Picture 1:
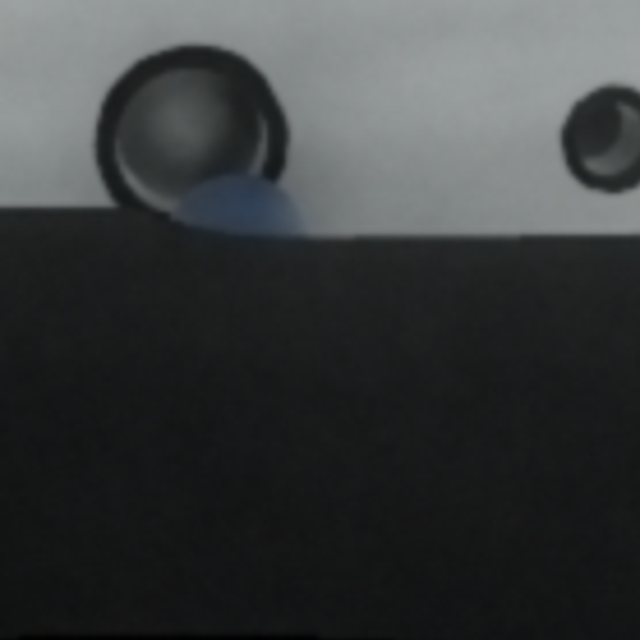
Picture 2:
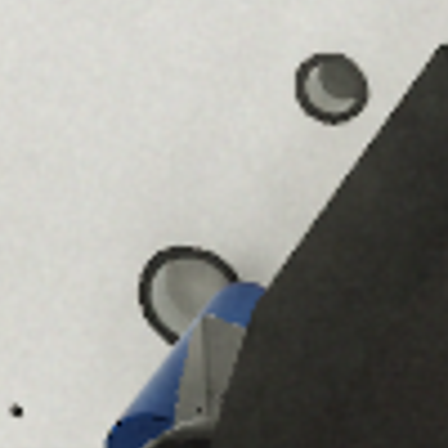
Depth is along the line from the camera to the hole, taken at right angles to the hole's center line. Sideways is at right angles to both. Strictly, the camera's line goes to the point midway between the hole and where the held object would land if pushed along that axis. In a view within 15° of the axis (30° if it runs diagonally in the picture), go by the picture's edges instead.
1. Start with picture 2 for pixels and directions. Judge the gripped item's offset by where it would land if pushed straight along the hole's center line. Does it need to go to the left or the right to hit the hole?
left
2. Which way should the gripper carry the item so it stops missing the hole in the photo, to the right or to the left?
It should carry it to the left.
